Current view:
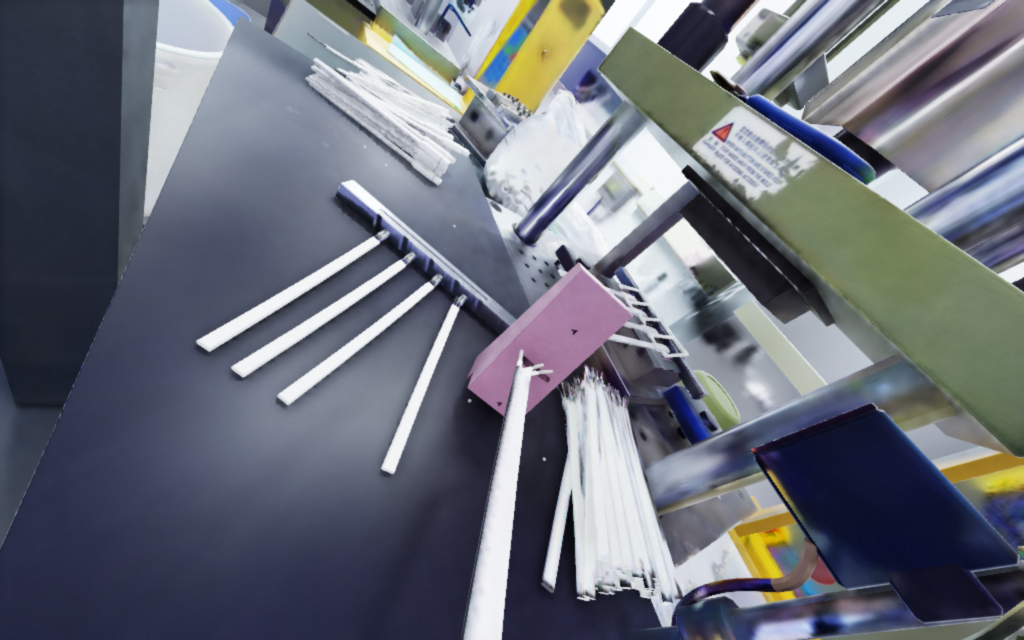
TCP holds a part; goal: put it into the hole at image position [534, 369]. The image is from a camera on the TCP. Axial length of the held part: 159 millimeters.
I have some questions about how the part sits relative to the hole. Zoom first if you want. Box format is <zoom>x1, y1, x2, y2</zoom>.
<zoom>410, 280, 640, 510</zoom>
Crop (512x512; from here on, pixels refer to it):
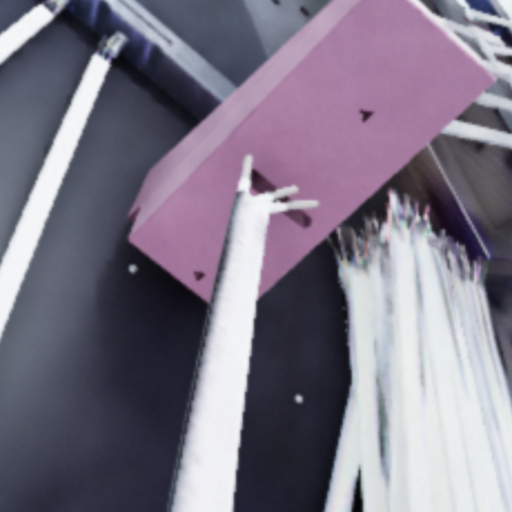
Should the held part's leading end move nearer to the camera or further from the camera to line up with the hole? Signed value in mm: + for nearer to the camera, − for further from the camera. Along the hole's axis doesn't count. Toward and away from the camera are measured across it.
-16.5
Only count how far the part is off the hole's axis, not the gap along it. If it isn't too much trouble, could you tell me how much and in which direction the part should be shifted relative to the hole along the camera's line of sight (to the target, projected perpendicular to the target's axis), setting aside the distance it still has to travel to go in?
16.5 mm away from the camera
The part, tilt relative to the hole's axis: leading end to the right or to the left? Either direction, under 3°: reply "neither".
neither
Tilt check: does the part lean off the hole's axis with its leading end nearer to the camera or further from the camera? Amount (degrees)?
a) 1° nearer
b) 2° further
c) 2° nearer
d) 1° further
c
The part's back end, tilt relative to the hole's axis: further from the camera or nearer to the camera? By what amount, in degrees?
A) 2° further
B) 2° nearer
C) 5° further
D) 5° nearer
A
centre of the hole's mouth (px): [277, 199]
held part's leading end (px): [282, 181]
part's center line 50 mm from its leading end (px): [273, 302]
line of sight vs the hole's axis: 28°
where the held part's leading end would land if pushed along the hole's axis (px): [283, 147]
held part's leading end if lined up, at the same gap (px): [276, 237]
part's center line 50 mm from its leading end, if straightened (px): [278, 296]
